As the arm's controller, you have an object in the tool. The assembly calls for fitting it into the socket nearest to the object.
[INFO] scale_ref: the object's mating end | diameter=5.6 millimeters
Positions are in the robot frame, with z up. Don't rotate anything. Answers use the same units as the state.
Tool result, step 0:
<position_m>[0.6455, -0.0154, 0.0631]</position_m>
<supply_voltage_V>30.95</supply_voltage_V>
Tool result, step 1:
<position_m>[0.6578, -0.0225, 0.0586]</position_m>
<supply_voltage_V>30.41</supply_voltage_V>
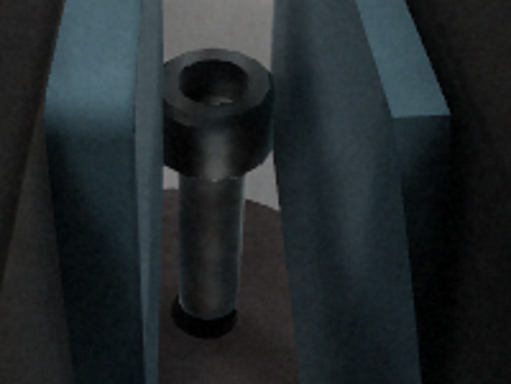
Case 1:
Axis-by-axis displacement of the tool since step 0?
[0.0123, -0.0071, -0.0045]
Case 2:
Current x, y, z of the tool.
[0.6578, -0.0225, 0.0586]
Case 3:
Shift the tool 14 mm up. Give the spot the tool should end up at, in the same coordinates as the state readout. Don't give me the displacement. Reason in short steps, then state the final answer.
Now at [0.6578, -0.0225, 0.0586]
Move by [0.0000, 0.0000, 0.0140]
x: 0.6578 + 0.0000 = 0.6578
y: -0.0225 + 0.0000 = -0.0225
z: 0.0586 + 0.0140 = 0.0726
Final answer: [0.6578, -0.0225, 0.0726]
